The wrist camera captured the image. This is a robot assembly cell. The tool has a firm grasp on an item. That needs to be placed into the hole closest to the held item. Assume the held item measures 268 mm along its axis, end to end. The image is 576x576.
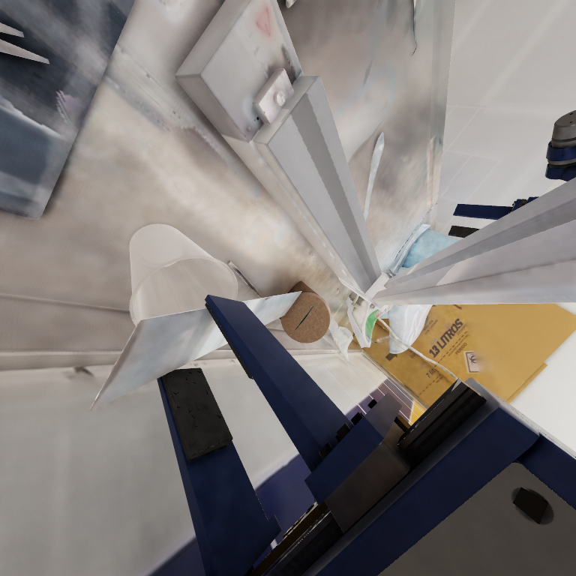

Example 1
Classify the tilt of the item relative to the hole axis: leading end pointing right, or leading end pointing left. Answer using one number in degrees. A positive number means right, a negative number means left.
1
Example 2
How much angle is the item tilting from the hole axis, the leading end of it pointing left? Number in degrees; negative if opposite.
-1
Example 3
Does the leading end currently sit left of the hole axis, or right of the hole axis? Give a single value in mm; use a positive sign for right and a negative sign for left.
-19
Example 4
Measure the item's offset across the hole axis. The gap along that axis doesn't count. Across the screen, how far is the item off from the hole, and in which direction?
19 mm to the left
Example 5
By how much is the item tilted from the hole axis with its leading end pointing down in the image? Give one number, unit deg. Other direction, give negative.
1
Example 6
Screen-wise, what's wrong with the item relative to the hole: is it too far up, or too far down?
It's too far up on the screen.
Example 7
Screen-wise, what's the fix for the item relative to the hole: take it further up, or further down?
Take it further down on the screen.
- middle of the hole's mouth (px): (304, 318)
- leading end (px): (293, 303)
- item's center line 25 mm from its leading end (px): (288, 304)
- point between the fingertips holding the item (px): (202, 339)
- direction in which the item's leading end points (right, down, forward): [0.29, -0.02, 0.96]
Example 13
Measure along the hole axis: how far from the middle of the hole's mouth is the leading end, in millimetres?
Hard to tell from this far: probably 0 to 20 mm. A closer look would settle it.
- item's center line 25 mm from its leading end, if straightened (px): (289, 305)
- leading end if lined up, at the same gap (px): (304, 318)
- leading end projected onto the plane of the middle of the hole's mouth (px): (293, 303)
